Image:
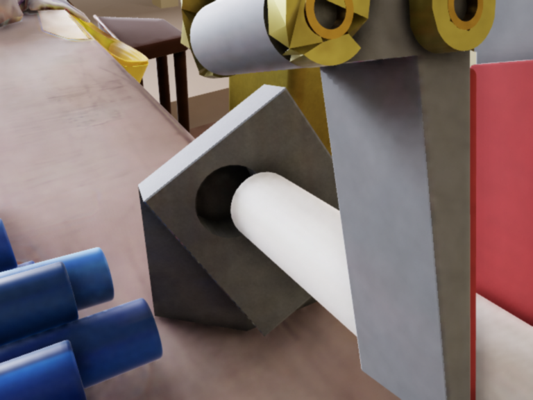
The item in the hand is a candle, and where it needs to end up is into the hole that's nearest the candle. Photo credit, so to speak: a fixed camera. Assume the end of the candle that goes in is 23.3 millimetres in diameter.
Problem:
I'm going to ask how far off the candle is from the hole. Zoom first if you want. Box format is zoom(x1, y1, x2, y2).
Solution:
zoom(150, 100, 390, 340)
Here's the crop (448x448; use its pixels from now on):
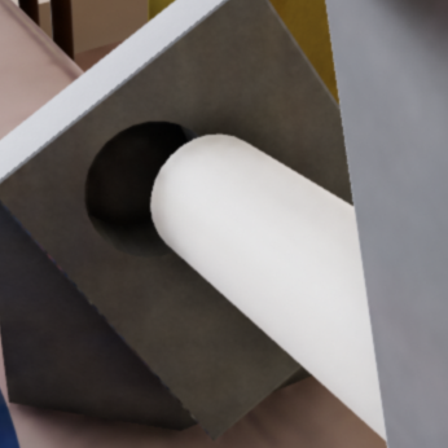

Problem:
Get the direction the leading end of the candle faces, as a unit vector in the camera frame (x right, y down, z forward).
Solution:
[-0.47, -0.34, 0.81]

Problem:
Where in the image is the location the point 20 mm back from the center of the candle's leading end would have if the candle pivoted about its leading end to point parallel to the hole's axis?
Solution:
(243, 225)

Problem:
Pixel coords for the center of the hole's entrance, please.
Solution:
(154, 190)

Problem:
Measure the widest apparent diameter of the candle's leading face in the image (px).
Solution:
128

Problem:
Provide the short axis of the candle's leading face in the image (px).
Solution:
104

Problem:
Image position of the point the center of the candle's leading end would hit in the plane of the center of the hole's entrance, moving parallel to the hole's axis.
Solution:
(197, 185)

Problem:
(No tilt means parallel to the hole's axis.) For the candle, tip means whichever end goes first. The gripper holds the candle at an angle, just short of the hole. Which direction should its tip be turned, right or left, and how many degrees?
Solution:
Right, 10.4 degrees

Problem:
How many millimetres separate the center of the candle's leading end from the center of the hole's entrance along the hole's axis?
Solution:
5.5 mm

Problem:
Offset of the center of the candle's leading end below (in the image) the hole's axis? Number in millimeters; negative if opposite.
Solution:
-0.2

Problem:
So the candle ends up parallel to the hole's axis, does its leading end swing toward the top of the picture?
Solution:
no

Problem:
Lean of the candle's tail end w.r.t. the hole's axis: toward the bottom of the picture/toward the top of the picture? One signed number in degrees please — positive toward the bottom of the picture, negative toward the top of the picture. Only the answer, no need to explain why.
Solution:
6.3

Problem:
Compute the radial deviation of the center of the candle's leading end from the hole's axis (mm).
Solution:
8.4
